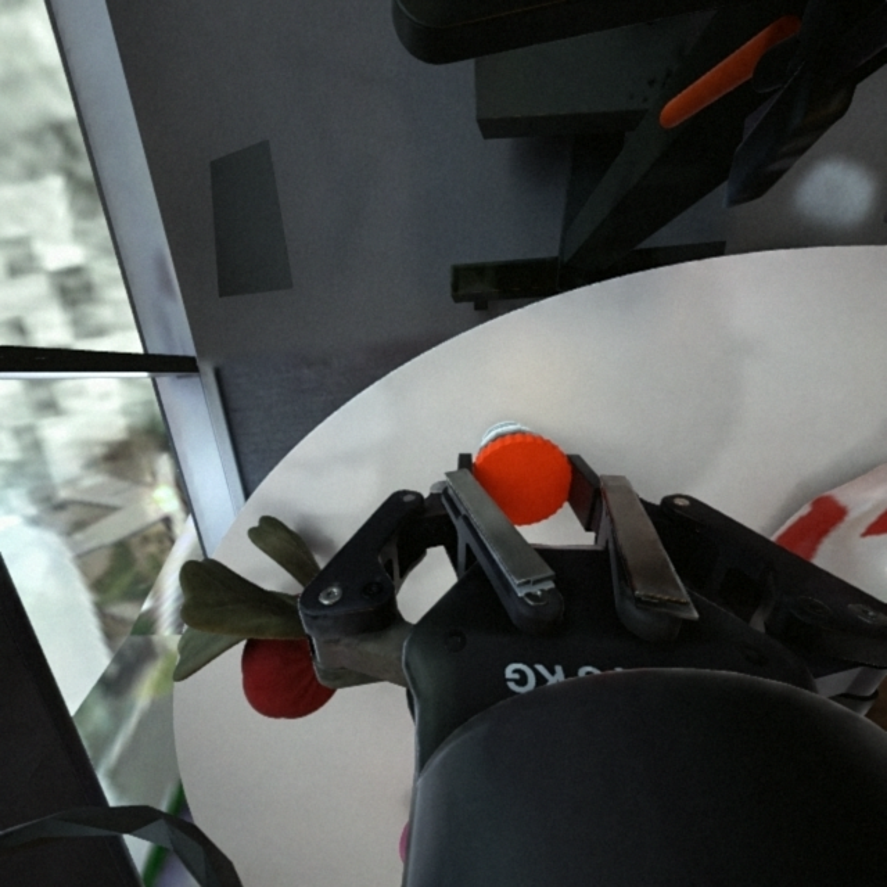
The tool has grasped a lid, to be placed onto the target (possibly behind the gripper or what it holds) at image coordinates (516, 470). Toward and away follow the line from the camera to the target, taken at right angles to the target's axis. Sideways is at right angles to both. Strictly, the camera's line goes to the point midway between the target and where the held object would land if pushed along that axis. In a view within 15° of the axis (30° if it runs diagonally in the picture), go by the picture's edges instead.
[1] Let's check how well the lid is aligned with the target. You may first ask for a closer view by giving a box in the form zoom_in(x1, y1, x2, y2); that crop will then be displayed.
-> zoom_in(440, 400, 610, 570)
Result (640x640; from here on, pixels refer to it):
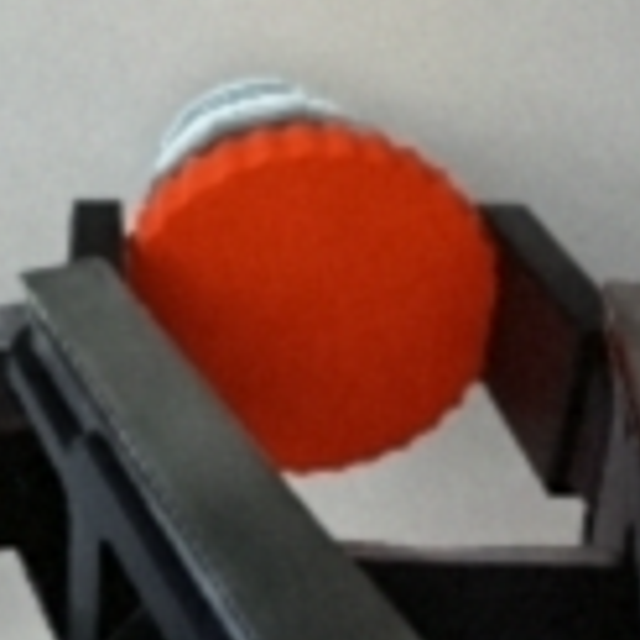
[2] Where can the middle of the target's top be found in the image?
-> [287, 265]
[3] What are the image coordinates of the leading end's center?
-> [297, 294]
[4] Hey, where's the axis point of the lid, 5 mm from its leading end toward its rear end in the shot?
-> [303, 313]
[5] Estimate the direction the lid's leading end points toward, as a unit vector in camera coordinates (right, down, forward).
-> [0.05, -0.42, 0.90]
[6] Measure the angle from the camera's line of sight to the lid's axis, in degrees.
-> 33
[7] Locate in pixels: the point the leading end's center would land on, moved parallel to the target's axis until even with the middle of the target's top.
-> [292, 278]
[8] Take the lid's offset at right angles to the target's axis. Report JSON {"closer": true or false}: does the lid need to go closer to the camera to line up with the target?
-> {"closer": true}
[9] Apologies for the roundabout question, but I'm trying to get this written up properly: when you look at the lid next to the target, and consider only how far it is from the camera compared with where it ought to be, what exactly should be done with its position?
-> Move it closer to the camera
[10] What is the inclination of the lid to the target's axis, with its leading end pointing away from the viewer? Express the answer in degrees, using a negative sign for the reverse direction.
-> -13
